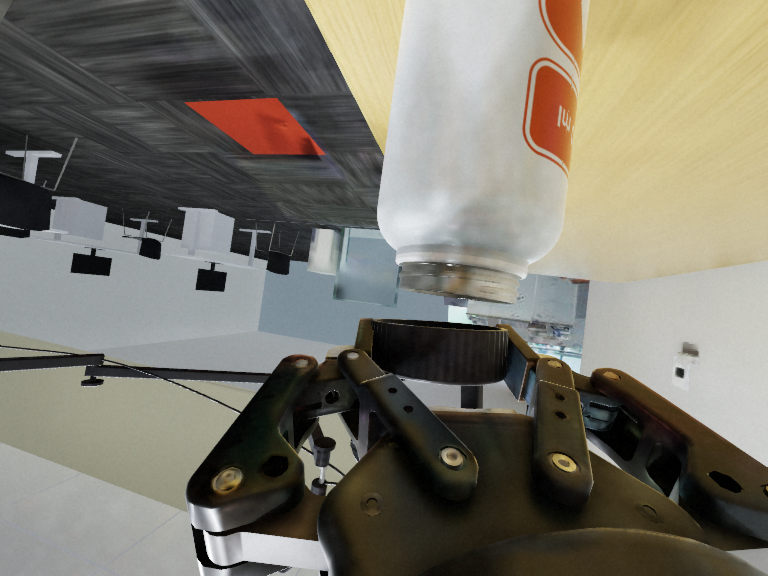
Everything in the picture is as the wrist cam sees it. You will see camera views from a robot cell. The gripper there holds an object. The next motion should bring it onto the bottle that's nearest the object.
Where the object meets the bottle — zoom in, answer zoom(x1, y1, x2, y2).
zoom(350, 220, 580, 450)
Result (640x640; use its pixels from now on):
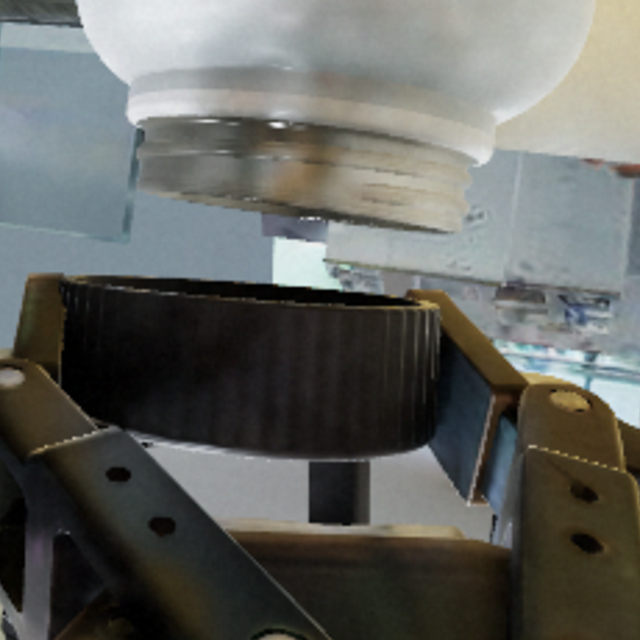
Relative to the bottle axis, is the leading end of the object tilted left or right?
Left
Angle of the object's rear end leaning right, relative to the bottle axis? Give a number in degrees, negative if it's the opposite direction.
4
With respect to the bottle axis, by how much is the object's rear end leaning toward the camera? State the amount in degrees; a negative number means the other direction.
1
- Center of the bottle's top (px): (291, 212)
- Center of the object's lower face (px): (242, 288)
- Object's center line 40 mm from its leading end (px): (230, 509)
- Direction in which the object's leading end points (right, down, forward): [0.07, -1.00, 0.05]
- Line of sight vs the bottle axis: 88°
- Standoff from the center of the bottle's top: 15.1 mm
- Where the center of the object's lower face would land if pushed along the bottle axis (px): (253, 207)
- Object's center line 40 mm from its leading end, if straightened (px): (213, 505)
